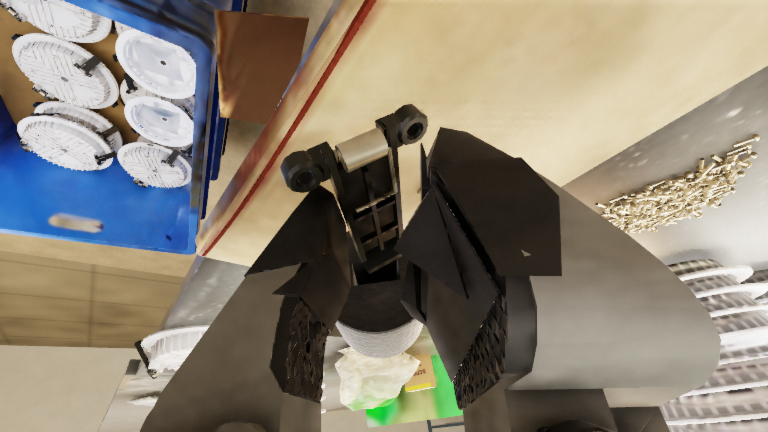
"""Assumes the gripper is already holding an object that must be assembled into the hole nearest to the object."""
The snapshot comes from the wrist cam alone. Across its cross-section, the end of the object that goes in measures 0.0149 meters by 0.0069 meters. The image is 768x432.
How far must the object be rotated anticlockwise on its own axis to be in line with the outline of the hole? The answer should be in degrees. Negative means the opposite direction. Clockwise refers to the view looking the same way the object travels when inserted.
-21

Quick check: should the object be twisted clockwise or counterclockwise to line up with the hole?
clockwise

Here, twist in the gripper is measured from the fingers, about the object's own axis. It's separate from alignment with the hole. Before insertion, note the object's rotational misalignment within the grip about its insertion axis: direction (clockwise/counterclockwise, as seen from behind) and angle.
Counterclockwise, 27°

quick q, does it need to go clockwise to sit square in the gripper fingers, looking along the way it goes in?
yes

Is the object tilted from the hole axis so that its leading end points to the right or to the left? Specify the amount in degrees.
Right, 4°

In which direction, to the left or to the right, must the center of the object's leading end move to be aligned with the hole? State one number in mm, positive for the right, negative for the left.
-3

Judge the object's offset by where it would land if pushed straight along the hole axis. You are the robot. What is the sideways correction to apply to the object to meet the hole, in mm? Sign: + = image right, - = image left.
-3 mm

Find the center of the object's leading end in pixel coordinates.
(383, 255)

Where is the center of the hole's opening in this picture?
(375, 271)

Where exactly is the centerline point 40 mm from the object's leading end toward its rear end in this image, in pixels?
(366, 170)

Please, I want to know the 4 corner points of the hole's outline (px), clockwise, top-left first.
(352, 263), (396, 258), (400, 279), (353, 285)

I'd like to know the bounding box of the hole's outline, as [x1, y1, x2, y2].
[352, 258, 400, 285]

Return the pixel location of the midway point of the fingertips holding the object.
(372, 201)

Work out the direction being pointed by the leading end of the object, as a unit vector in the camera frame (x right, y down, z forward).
[0.09, 0.56, 0.82]

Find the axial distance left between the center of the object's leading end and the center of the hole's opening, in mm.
12 mm

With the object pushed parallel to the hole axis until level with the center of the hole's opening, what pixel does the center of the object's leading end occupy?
(384, 270)

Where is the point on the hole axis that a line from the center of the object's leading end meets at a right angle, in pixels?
(374, 256)
